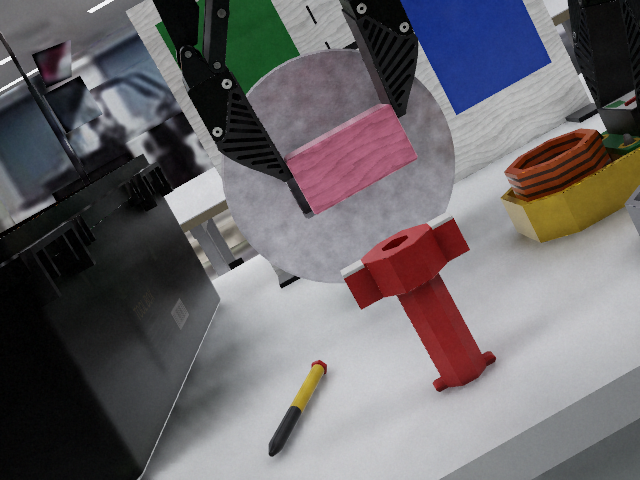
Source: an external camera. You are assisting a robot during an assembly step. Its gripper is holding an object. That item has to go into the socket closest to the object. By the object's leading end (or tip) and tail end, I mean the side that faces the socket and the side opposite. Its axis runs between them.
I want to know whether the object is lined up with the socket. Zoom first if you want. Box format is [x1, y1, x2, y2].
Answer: [210, 0, 470, 260]
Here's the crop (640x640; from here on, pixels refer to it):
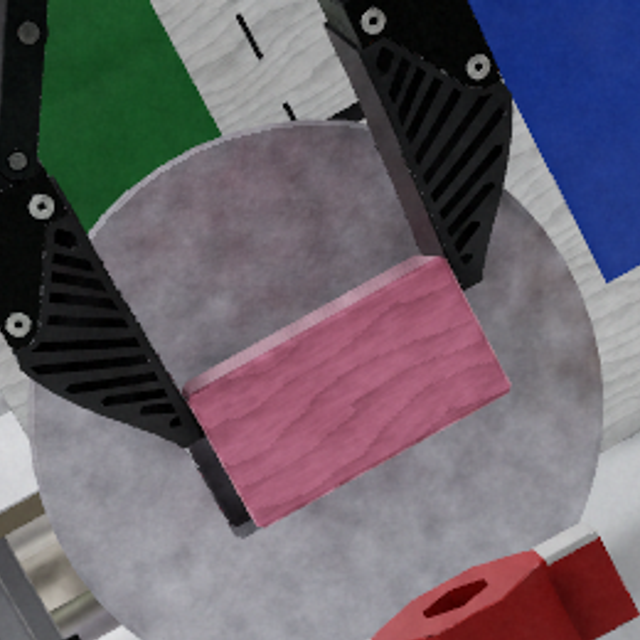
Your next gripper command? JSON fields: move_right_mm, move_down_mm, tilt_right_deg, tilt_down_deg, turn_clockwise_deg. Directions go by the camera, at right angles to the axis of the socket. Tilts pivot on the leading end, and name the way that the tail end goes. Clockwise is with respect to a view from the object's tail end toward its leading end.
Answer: {"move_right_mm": -0.5, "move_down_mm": 10.2, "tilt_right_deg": 0, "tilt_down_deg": 1, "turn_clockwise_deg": 0}
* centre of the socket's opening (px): (319, 415)
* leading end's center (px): (333, 383)
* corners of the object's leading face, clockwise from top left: (178, 385), (419, 252), (486, 380), (248, 512)
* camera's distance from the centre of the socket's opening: 52.5 cm
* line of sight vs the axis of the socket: 8°
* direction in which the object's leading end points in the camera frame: [-0.09, -0.16, 0.98]
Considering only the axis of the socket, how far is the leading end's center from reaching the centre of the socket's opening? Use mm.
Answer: Can't tell exactly when looking along the axis: about 0 to 34 mm. A look from the side would settle it.
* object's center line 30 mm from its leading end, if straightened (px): (348, 393)
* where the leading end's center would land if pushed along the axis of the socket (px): (321, 374)
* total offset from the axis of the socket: 10.2 mm
